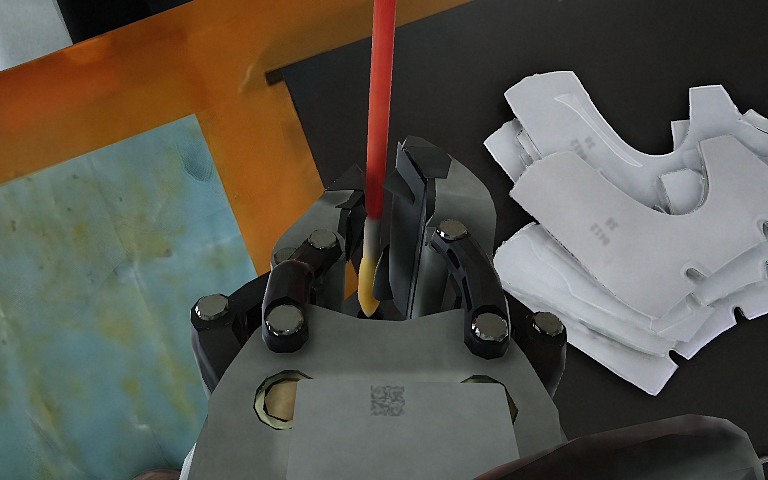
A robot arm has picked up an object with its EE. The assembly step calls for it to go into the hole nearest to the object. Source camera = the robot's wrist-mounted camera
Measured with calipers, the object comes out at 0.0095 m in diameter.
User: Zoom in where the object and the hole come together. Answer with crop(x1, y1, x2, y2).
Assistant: crop(330, 240, 430, 340)
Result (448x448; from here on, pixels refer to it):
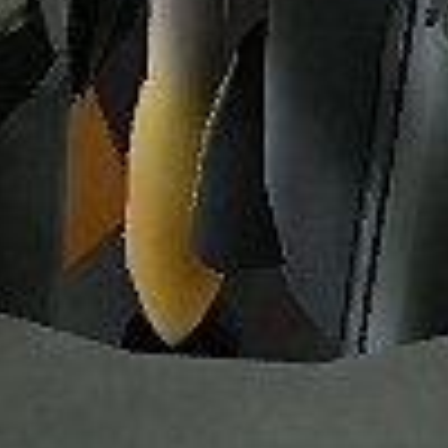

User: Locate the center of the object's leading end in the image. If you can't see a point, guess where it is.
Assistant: (172, 346)

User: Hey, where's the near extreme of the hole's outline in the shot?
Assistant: (192, 385)

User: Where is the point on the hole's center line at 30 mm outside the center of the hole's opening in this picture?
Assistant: (131, 112)

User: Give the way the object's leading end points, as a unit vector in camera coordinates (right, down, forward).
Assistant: [-0.06, 0.83, 0.55]

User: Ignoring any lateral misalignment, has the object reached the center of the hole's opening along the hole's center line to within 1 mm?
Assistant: yes

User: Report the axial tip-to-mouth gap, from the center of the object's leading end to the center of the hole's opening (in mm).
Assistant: 1 mm

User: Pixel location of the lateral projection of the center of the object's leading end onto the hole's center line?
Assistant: (180, 332)

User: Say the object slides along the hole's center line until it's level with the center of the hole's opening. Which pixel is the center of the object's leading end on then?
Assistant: (173, 351)

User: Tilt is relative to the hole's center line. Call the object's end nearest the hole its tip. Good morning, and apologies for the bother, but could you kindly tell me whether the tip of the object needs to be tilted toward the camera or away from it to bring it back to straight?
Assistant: Away

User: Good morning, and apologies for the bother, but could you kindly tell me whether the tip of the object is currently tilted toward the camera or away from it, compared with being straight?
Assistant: Toward

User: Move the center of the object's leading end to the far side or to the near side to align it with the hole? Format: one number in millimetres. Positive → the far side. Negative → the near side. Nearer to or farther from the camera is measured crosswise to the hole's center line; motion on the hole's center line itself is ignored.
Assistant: 1

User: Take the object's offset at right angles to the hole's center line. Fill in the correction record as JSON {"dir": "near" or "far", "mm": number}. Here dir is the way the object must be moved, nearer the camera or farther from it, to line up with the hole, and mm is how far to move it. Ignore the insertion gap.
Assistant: {"dir": "far", "mm": 1}

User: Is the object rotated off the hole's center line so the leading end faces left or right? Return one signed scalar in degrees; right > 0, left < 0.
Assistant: -12

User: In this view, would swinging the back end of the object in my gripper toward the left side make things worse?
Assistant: No
